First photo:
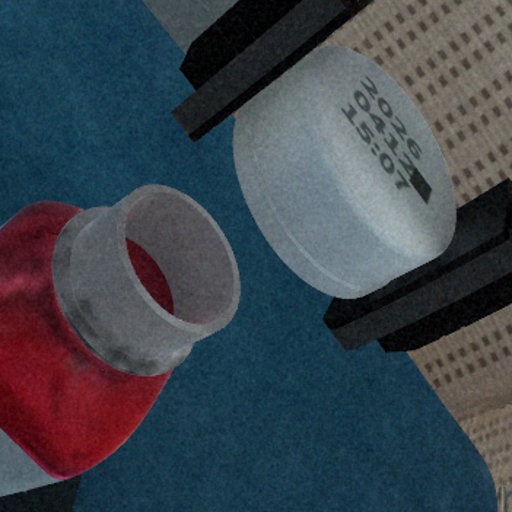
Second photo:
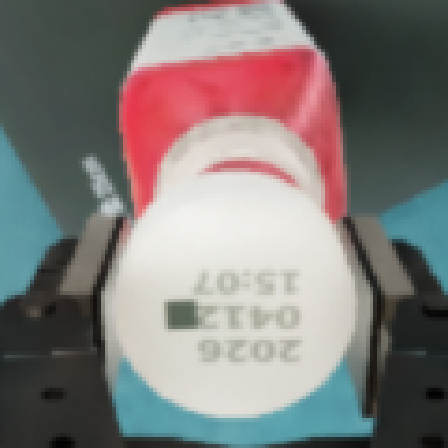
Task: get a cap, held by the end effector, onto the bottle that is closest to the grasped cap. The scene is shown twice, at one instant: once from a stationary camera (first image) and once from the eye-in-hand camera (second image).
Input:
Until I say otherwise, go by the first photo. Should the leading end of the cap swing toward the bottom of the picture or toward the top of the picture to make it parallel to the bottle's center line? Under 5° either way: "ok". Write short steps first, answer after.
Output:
Leading end at (316, 191)
10 mm back along its center line: (359, 164)
If it were straight, that would be at (360, 161)
The difference has a component of 1.1 px toward the bottom of the picture
At about 5.93 px/mm, that's 1.1 / 5.93 = 0.2 mm
Its tail end leans asin(0.2 / 10) = 1° that way, so its leading end points toward the top of the picture
So: ok
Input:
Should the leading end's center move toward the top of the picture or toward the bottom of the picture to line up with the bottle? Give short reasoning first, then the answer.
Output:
Leading end at (316, 191), bottle at (183, 255)
Gap along the axis ≈ 34.4 mm
Pushed straight on, it lands at (184, 272)
Its miss has a component of 14.6 px toward the bottom of the picture
Scale that way ≈ 4.89 px/mm
Offset = 14.6 / 4.89 = 3.0 mm
So: Up
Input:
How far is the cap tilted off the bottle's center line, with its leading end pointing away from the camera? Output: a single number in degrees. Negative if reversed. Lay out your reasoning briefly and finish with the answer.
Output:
If it were straight, the cap would be seen about 64° from end-on
It's seen about 58° from end-on
Its tail end leans 64 - 58 = 6° nearer to the camera, so its leading end points further from the camera
So: +6
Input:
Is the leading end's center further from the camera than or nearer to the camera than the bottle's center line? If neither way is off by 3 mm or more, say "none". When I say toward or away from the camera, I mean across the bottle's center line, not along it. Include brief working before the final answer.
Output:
The first photo: leading end at (316, 191), bottle at (183, 255)
The second photo: leading end at (233, 279), bottle at (242, 223)
Let g be the gap along the axis, d the offset away from the first photo's camera, and s the offset downward in the first photo
s ≈ 3.0 mm
In the first photo it looks 25.5 mm out along the axis: 0.79 g + 0.62 d - 0.01 s = 25.5
In the second photo it looks 9.8 mm out along the axis: 0.37 g + 0.9 d - 0.23 s = 9.8
Solving: g = 34.2 mm, d = -2.4 mm
So: none
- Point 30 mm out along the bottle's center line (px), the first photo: (294, 185)
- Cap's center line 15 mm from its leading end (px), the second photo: (235, 310)
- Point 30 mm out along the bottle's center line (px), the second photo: (246, 282)
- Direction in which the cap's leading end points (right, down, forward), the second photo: [-0.01, -0.11, 0.99]
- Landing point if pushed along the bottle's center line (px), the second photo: (230, 211)
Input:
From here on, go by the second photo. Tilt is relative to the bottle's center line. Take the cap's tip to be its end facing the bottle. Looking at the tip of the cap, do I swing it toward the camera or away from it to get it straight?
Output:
Toward
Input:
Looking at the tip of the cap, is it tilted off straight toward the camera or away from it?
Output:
Away
